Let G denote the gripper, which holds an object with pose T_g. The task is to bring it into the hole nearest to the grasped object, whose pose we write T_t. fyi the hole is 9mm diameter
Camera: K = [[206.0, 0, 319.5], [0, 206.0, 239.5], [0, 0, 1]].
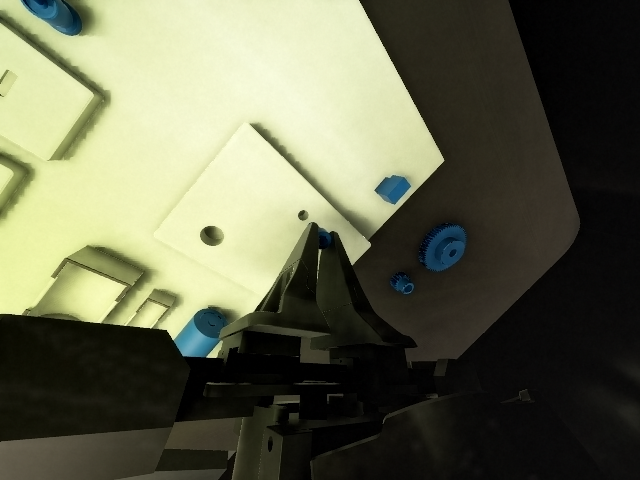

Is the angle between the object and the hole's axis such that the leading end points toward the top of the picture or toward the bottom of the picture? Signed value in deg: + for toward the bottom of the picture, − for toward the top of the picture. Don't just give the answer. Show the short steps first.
Leading end at (312, 226)
20 mm back along its center line: (318, 236)
If it were straight, that would be at (319, 236)
The difference has a component of 0.3 px toward the top of the picture
At about 1.35 px/mm, that's 0.3 / 1.35 = 0.2 mm
Its rear end leans asin(0.2 / 20) = 1° that way, so its leading end points toward the bottom of the picture
Answer: 1
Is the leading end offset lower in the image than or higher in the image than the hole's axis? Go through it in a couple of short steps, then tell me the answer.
Leading end at (312, 226), hole at (303, 215)
Gap along the axis ≈ 20.1 mm
Pushed straight in, it lands at (306, 219)
Its miss has a component of 3.9 px toward the bottom of the picture
Scale that way ≈ 1.13 px/mm
Offset = 3.9 / 1.13 = 3.5 mm
Answer: lower
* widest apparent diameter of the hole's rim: 11 px
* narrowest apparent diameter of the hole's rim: 10 px
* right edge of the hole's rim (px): (308, 215)
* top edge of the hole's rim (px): (303, 210)
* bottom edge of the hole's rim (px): (303, 220)
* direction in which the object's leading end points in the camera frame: [-0.26, -0.38, 0.89]
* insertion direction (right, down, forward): [-0.28, -0.39, 0.88]
